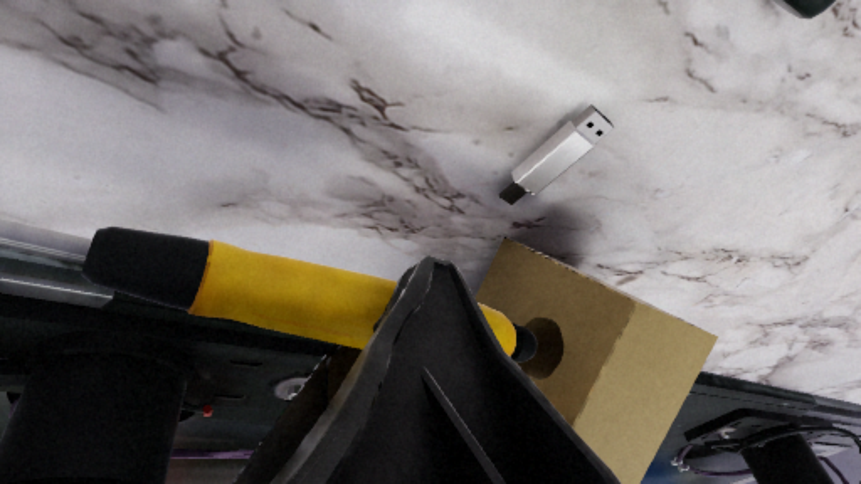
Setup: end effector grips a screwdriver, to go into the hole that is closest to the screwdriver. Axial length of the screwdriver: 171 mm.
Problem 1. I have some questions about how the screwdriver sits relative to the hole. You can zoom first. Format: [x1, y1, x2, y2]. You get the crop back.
[500, 290, 670, 460]
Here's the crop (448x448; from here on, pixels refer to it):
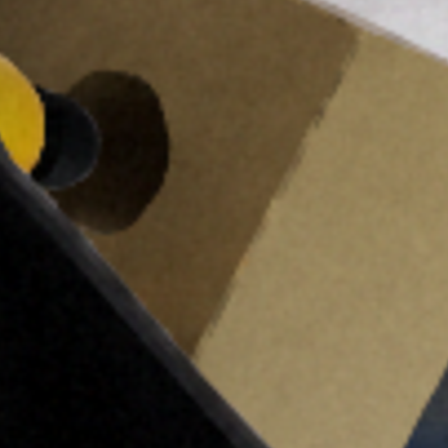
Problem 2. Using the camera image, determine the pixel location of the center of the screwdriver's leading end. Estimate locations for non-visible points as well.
[76, 146]
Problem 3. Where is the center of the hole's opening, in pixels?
[103, 150]
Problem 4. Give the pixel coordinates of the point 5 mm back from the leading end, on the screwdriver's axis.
[48, 140]
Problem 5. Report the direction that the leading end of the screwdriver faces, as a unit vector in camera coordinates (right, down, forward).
[0.80, 0.27, 0.54]
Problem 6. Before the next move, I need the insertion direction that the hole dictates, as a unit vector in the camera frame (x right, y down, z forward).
[0.80, 0.31, 0.52]
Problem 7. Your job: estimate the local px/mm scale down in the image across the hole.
7.4
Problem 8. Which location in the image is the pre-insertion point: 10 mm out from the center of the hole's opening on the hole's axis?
[52, 135]
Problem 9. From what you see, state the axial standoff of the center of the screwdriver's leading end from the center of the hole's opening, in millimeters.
12.9 mm
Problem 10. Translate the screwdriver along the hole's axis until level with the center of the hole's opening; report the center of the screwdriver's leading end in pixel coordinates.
[142, 164]
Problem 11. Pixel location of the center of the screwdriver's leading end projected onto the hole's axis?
[37, 131]
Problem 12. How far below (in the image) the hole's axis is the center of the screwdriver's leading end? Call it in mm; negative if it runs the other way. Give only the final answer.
0.5
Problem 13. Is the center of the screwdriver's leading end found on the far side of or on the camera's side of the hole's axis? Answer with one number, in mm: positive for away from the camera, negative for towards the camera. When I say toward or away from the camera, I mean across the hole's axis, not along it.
-7.3
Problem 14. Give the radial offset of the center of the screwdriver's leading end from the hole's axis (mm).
7.3 mm
